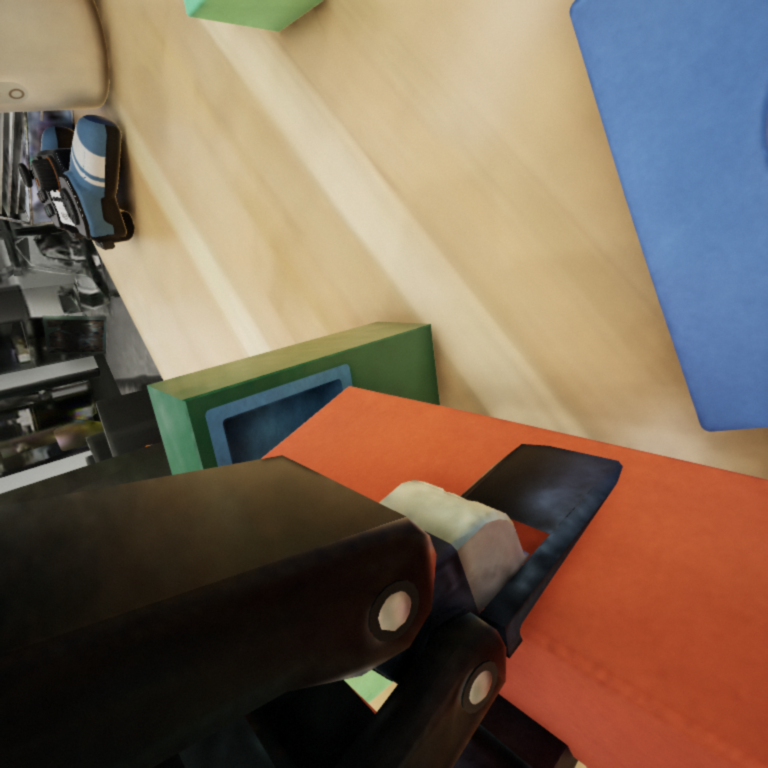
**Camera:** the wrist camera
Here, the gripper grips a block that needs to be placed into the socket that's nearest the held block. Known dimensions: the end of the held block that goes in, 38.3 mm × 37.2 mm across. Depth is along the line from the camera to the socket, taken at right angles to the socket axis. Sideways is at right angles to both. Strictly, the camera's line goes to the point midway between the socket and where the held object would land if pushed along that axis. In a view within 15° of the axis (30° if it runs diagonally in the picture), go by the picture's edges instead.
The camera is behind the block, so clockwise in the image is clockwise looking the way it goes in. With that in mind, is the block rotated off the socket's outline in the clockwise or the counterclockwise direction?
It's rotated off in the counterclockwise direction.
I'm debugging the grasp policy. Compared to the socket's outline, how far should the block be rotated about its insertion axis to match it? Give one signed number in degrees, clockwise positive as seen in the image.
19°
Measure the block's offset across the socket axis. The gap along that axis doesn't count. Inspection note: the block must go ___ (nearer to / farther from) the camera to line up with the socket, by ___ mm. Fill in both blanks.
Nearer to, 6.6 mm
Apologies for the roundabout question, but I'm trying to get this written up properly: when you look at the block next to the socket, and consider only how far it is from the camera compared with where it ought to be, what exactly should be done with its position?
Move it closer to the camera
